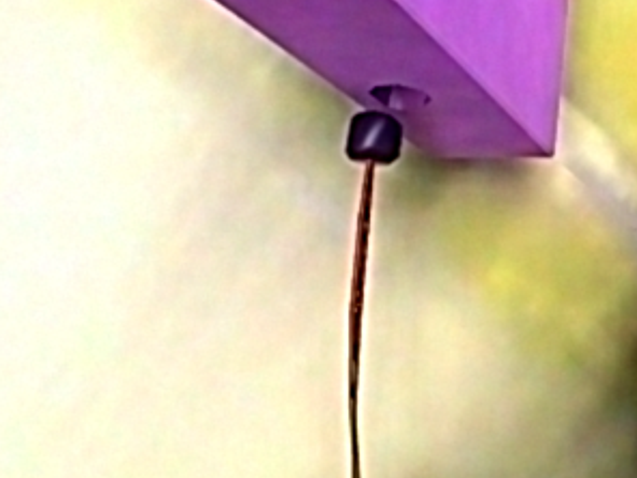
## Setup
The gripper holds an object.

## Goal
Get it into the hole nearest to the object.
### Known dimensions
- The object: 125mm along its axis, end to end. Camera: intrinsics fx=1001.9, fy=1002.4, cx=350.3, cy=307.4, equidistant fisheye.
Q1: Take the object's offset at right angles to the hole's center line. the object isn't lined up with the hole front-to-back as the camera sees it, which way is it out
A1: back, away from the camera

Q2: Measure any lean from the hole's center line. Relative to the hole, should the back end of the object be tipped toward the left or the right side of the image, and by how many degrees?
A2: Toward the left side, 3.4 degrees

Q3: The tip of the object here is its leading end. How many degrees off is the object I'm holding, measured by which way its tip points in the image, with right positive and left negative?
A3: -3.4°

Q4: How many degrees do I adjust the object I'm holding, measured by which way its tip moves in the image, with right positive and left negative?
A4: 3.4°

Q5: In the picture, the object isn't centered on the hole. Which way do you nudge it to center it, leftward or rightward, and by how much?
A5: Rightward, 2.7 mm
